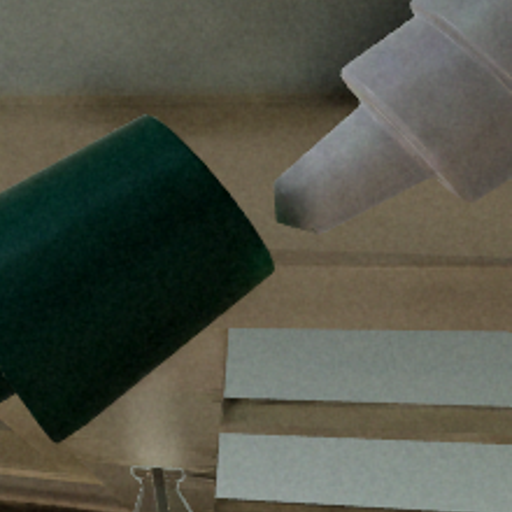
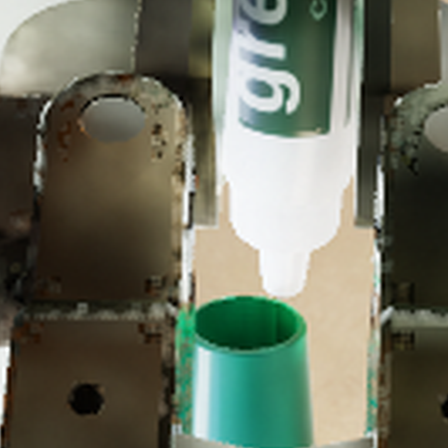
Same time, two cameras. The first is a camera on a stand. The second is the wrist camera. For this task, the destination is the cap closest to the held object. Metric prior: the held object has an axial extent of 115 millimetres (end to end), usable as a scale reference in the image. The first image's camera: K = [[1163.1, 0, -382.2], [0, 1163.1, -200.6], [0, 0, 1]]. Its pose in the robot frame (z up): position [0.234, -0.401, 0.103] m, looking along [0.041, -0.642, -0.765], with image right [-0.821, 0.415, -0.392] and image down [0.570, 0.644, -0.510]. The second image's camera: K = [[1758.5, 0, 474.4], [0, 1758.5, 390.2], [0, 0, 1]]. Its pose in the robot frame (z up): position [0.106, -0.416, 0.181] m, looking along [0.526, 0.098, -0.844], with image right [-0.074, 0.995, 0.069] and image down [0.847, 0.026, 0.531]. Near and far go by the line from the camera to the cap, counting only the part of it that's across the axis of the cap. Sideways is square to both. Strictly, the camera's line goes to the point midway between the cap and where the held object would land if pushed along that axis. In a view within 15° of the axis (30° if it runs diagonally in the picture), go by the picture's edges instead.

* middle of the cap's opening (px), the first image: (208, 189)
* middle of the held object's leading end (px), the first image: (276, 222)
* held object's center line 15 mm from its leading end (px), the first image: (431, 115)
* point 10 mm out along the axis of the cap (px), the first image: (306, 124)
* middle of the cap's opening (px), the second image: (245, 323)
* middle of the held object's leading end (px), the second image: (282, 296)
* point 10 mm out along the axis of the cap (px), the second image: (246, 251)
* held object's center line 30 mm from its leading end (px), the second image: (290, 98)
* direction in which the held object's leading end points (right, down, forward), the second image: [-0.11, 0.70, 0.70]
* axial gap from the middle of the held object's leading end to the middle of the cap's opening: 0.003 m
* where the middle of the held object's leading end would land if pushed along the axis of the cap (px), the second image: (282, 316)
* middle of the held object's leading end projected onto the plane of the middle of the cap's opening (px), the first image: (247, 241)
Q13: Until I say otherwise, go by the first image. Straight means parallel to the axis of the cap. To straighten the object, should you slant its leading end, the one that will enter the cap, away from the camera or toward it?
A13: toward
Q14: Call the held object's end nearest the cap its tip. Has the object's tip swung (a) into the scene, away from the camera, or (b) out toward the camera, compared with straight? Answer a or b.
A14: a
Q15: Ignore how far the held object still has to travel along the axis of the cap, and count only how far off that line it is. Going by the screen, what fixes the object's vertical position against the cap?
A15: Bring it higher
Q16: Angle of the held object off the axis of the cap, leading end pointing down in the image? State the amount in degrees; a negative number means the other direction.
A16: 1
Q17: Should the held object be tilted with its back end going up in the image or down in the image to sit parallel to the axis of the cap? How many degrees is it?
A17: down, 1 degree
